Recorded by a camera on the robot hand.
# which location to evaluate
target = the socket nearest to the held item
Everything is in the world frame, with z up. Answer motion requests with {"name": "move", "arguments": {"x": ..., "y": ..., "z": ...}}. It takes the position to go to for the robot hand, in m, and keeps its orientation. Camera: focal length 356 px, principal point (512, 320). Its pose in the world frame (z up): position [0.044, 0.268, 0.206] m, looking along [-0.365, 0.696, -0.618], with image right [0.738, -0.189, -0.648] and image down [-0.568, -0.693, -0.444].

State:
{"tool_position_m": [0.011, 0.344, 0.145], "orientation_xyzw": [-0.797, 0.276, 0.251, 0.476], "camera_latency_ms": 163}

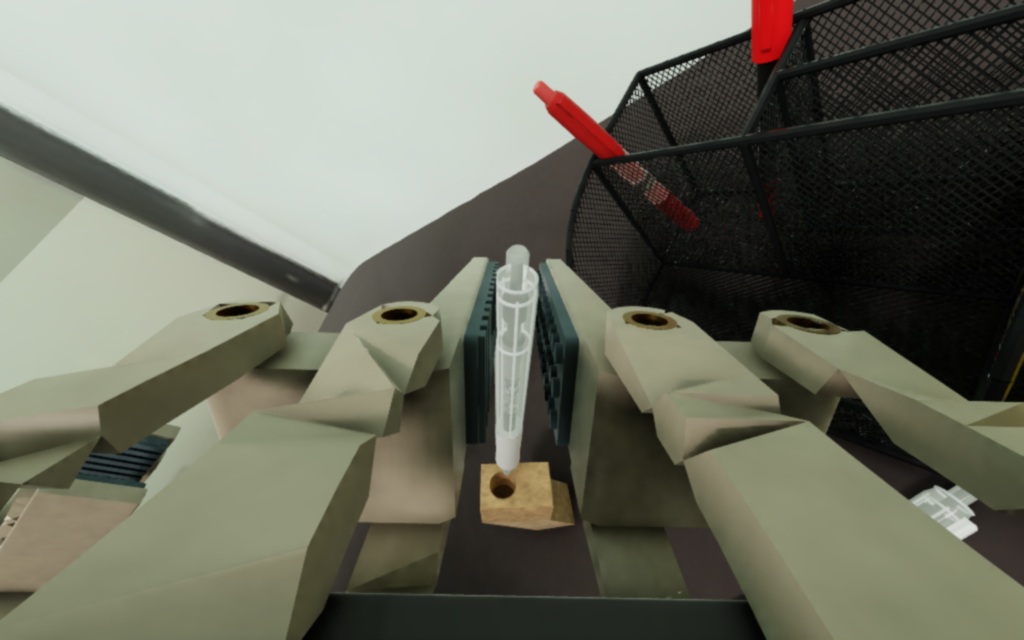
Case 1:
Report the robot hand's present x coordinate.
0.011 m
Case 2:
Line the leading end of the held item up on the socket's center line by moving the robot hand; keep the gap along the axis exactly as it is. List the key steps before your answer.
Now at [0.011, 0.344, 0.145]
Move by [-0.002, -0.006, 0.002]
x: 0.011 - 0.002 = 0.009
y: 0.344 - 0.006 = 0.338
z: 0.145 + 0.002 = 0.147
So: {"name": "move", "arguments": {"x": 0.009, "y": 0.338, "z": 0.147}}
